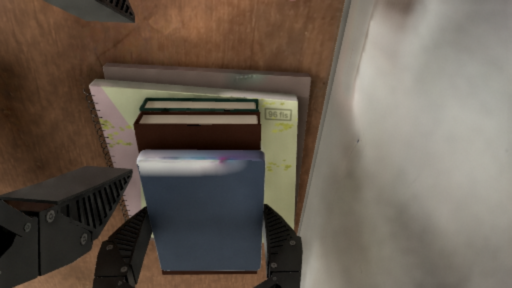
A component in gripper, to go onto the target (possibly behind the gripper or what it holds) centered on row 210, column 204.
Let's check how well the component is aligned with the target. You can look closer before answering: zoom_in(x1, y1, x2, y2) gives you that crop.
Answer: zoom_in(50, 18, 320, 288)
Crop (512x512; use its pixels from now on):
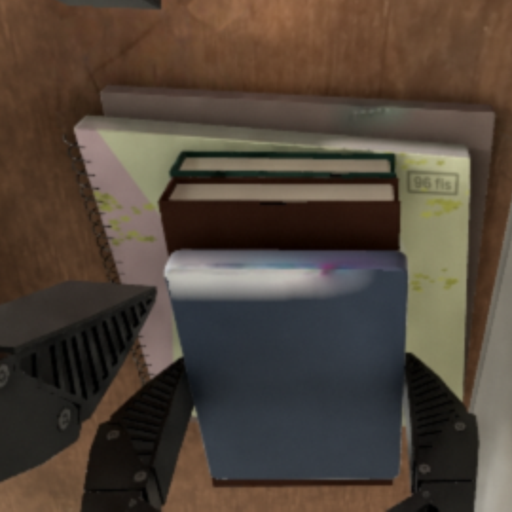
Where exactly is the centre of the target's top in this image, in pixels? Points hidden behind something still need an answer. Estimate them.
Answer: (293, 365)
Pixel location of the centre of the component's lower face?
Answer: (299, 368)
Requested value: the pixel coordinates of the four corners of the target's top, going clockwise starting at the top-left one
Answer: (155, 200), (402, 201), (394, 486), (212, 488)
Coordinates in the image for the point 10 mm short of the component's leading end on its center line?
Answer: (297, 383)
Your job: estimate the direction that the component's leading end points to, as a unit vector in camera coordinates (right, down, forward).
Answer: [-0.02, -0.58, 0.81]
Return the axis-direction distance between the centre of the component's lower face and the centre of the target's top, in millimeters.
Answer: 9
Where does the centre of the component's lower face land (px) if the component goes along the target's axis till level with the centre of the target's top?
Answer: (301, 355)
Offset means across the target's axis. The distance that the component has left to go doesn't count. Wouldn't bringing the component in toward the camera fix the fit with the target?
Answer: No
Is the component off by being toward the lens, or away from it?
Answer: Toward the lens, 7 mm.
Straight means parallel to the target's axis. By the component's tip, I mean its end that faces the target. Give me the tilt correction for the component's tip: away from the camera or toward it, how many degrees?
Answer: Away from the camera, 4°
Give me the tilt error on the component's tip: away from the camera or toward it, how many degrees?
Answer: Toward the camera, 4°
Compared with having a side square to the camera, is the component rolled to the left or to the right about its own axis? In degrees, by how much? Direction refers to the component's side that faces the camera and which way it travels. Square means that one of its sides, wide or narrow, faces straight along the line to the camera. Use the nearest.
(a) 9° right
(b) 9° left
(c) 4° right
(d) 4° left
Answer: b
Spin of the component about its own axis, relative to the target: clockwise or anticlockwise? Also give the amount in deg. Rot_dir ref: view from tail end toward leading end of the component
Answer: 0°
